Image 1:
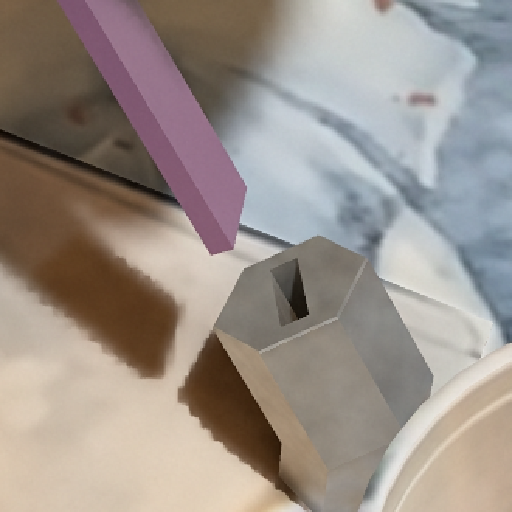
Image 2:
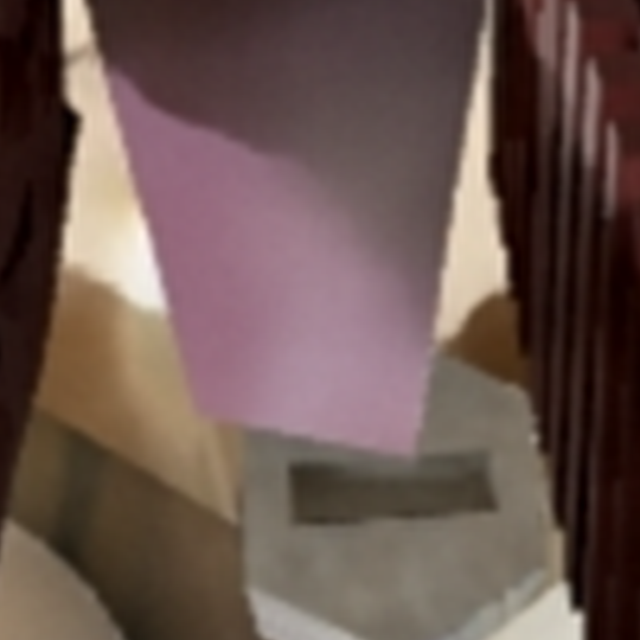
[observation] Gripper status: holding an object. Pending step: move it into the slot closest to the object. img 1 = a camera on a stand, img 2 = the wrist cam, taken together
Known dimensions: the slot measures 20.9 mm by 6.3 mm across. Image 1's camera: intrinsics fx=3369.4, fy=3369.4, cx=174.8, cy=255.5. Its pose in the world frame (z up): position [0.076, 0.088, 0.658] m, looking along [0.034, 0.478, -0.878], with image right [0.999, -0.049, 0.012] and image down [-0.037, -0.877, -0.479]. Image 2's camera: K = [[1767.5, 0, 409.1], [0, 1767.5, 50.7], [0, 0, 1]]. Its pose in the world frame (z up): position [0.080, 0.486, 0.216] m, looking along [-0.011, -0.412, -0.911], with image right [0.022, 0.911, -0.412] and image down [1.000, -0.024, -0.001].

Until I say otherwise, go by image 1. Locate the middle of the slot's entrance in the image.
[289, 292]
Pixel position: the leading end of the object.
[229, 221]
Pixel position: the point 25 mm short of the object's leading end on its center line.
[173, 126]
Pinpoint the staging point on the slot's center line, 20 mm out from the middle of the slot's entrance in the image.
[247, 219]
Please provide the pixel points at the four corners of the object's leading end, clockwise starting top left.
[225, 193], [247, 187], [233, 249], [211, 255]
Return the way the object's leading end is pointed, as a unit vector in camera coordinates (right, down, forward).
[0.44, 0.73, 0.52]
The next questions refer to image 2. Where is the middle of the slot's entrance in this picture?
[392, 487]
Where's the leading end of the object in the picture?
[310, 409]
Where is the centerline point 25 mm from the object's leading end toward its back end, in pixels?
[306, 322]
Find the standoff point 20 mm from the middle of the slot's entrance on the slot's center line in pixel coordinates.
[397, 440]
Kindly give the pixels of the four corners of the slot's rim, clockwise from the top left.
[288, 463], [491, 449], [497, 511], [291, 526]
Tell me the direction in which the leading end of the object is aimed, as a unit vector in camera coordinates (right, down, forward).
[-0.04, 0.45, 0.89]
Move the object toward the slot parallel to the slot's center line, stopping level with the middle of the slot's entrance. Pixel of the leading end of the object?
[315, 475]
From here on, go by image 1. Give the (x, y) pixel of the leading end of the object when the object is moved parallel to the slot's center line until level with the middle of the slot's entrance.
[285, 317]
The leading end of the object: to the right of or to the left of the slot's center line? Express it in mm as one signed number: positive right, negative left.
-3.2
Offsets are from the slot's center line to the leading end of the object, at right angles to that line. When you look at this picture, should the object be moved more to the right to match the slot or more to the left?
right
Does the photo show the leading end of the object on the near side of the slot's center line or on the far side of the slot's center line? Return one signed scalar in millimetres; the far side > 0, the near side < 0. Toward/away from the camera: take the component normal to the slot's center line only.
-7.3
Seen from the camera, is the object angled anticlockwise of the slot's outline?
No
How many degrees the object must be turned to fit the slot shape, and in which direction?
15° counterclockwise
